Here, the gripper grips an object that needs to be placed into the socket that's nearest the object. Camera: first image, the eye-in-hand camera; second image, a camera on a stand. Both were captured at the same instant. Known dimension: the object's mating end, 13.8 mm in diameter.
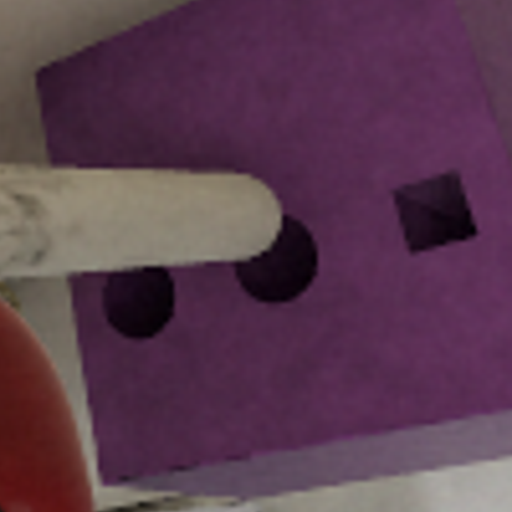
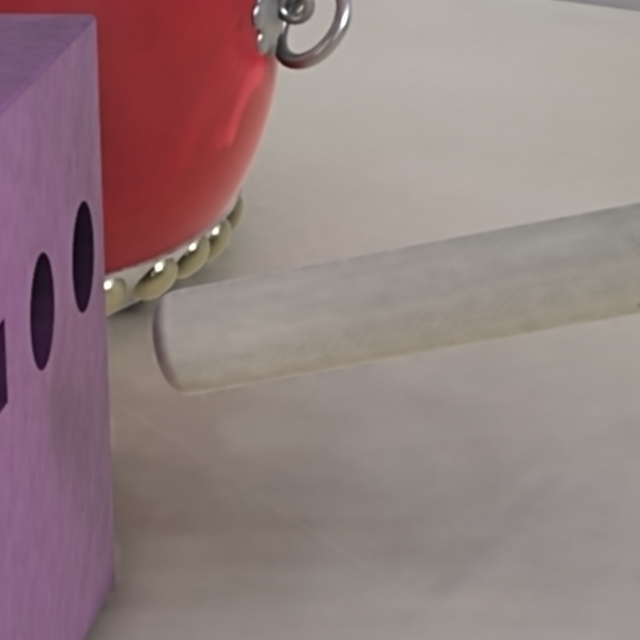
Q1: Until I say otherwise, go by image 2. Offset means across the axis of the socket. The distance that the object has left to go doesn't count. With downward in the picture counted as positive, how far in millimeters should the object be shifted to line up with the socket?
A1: -4.2 mm
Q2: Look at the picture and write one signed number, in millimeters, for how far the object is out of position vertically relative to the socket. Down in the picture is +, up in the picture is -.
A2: +4.2 mm
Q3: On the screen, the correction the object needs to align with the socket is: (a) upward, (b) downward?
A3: (a) upward
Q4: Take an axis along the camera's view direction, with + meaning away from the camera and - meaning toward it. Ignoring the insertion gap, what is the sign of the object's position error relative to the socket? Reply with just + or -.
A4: -
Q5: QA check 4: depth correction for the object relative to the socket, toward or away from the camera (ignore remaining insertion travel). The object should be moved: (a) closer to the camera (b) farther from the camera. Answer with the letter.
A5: b
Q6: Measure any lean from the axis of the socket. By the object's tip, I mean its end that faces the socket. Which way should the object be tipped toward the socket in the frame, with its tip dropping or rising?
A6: rising
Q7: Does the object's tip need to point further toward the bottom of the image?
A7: No
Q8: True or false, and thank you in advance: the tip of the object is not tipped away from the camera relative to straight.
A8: False
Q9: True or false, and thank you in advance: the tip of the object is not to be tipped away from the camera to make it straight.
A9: True
